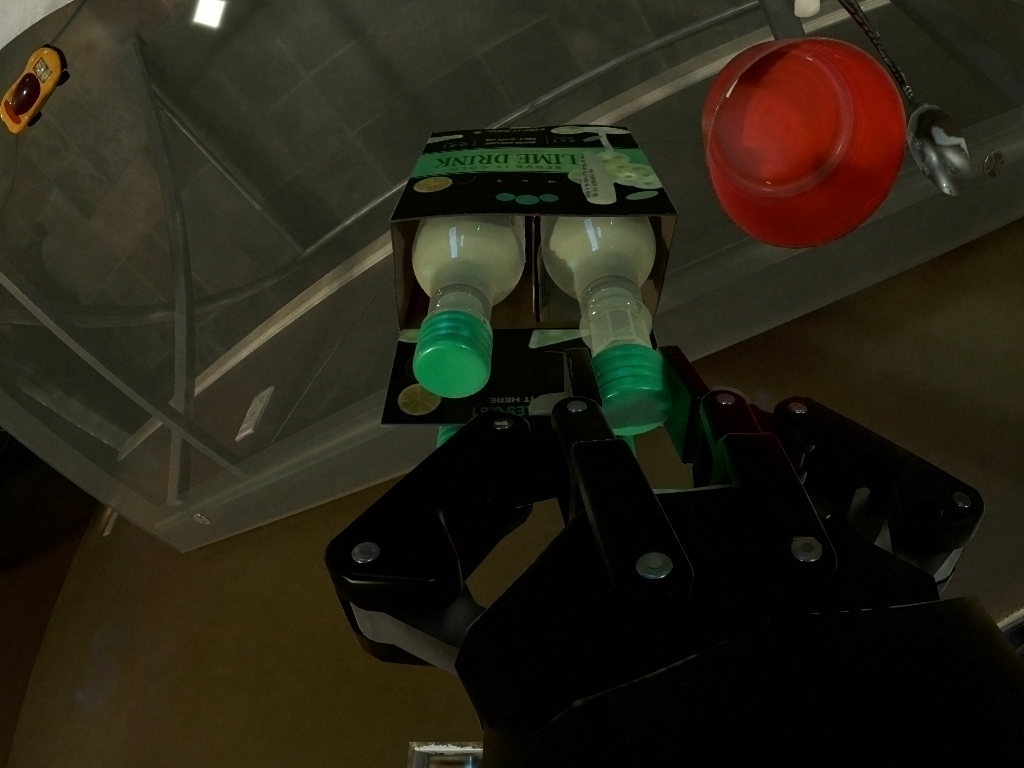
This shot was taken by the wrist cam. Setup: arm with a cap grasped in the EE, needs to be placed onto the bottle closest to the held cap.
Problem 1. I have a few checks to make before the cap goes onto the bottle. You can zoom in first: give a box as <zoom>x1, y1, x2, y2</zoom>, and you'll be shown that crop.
<zoom>570, 320, 690, 440</zoom>
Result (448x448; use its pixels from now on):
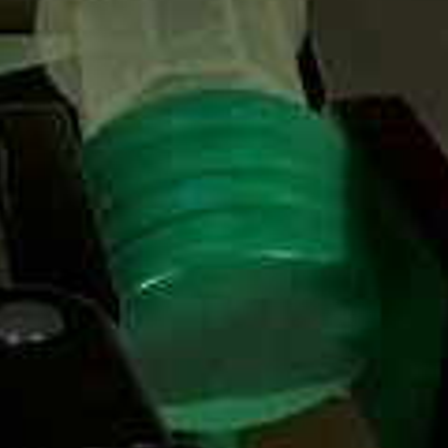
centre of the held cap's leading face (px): (203, 183)
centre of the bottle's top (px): (196, 144)
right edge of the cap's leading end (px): (351, 156)
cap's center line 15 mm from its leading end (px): (227, 328)
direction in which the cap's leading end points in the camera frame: [0.00, -0.79, 0.61]
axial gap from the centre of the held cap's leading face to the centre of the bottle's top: 4.7 mm
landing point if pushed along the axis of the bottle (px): (195, 146)
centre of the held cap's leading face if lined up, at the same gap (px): (204, 181)

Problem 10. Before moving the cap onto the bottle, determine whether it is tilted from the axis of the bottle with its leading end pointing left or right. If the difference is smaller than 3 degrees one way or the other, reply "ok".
ok

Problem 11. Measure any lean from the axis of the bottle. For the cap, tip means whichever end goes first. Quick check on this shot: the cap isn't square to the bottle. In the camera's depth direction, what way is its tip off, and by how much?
Toward the camera, 6.9°

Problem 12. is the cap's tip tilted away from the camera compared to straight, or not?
no
